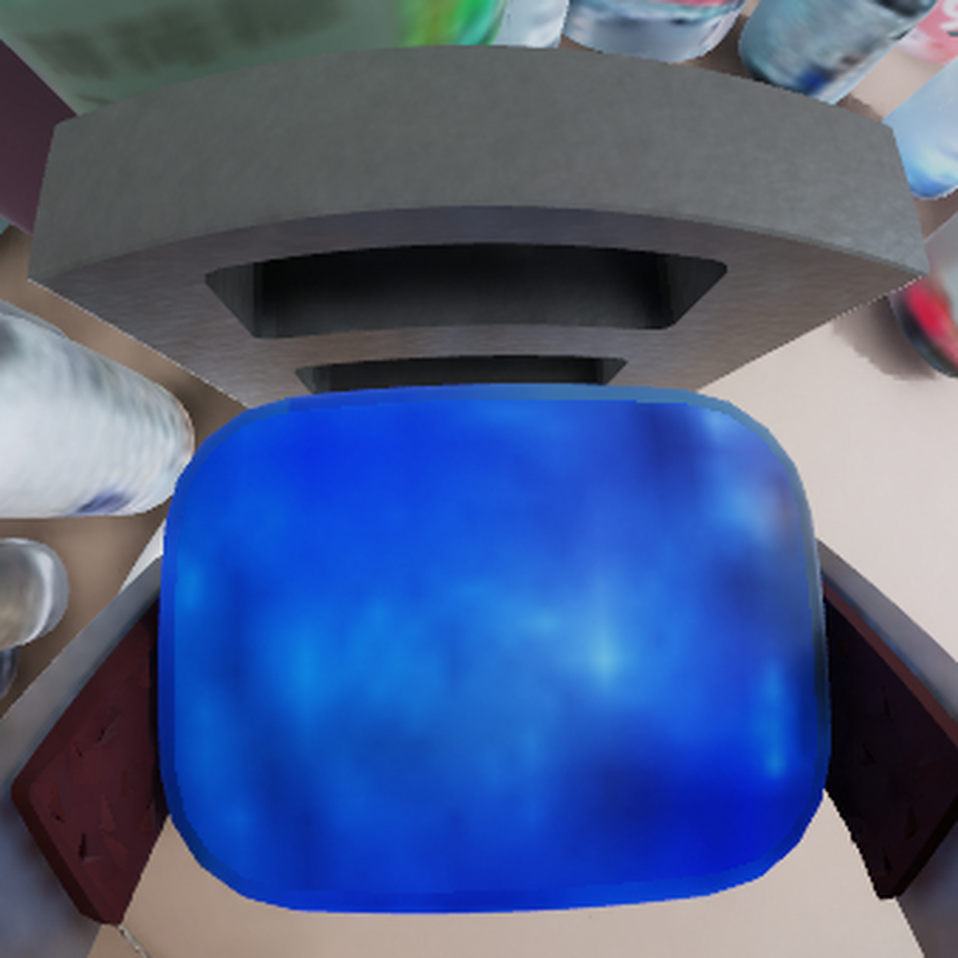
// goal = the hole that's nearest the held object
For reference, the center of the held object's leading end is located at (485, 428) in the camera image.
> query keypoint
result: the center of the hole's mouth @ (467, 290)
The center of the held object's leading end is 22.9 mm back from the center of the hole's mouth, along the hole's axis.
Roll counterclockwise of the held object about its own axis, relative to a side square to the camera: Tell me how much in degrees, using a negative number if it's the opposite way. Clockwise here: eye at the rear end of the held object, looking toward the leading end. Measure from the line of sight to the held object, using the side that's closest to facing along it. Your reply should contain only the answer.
-2
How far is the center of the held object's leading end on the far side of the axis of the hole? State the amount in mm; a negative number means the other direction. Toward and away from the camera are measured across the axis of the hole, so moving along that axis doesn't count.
-13.5
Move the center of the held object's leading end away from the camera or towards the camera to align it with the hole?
Away
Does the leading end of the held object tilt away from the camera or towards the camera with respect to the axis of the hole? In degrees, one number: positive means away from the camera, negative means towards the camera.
14
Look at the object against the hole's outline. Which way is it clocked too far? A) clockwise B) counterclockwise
B
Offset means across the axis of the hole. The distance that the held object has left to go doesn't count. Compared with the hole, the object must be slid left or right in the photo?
Left
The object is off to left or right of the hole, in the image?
Right
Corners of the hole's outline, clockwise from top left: (190, 274), (743, 264), (666, 331), (260, 342)
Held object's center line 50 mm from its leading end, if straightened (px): (497, 839)
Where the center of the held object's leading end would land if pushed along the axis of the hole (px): (477, 249)
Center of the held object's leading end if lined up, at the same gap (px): (473, 446)
